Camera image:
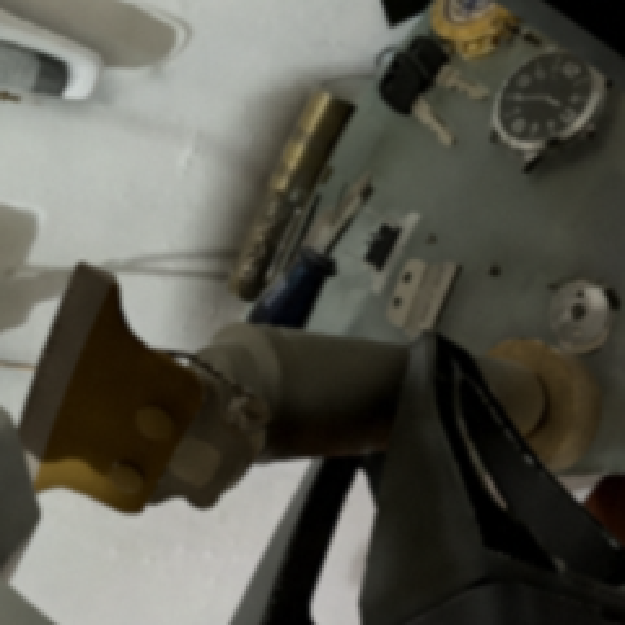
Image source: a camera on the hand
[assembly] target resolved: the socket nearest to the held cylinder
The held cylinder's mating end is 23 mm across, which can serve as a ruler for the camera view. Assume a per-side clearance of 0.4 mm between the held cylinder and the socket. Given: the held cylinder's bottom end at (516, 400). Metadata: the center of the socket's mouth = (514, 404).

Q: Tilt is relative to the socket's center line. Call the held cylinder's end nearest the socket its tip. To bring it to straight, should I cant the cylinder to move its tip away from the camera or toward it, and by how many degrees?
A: Tip toward the camera, 8°
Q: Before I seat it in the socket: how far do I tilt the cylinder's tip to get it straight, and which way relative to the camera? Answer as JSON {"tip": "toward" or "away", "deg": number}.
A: {"tip": "toward", "deg": 8}
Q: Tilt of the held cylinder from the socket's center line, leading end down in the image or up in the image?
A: up
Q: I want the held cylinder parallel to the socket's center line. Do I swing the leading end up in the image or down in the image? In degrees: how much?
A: down, 4°
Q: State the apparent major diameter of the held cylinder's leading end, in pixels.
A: 64 px
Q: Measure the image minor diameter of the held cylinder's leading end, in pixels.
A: 57 px
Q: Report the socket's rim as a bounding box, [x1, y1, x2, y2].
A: [483, 366, 548, 443]
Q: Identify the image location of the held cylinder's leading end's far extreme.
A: (488, 396)
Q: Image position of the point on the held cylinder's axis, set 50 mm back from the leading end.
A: (423, 397)
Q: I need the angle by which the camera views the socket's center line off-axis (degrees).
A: 33°
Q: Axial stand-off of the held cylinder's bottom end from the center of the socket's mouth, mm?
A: 2.3 mm
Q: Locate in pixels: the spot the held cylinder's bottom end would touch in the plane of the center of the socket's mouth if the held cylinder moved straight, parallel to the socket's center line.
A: (520, 401)
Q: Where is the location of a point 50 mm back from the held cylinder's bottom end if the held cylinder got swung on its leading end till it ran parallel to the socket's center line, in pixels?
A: (403, 380)
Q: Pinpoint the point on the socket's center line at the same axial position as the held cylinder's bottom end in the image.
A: (510, 404)
